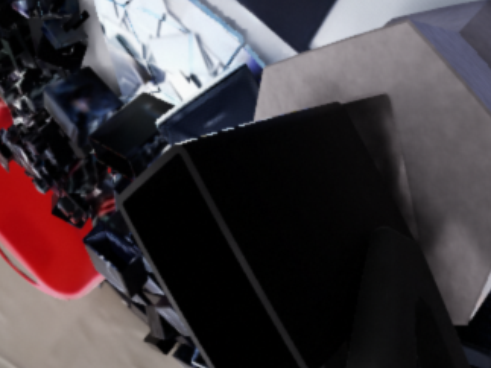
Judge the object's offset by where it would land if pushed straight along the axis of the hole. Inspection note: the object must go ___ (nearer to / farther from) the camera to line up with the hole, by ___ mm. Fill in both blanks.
Nearer to, 2.9 mm
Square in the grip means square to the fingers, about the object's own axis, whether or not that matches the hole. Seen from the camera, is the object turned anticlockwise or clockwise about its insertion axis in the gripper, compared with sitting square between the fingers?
Anticlockwise
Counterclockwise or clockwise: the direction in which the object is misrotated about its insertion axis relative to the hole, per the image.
counterclockwise
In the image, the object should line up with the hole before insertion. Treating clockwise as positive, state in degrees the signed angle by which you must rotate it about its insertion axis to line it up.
+16.1°
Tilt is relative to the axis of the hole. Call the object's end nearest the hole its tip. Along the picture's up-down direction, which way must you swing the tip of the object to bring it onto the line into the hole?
Downward
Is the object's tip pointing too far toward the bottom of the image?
No
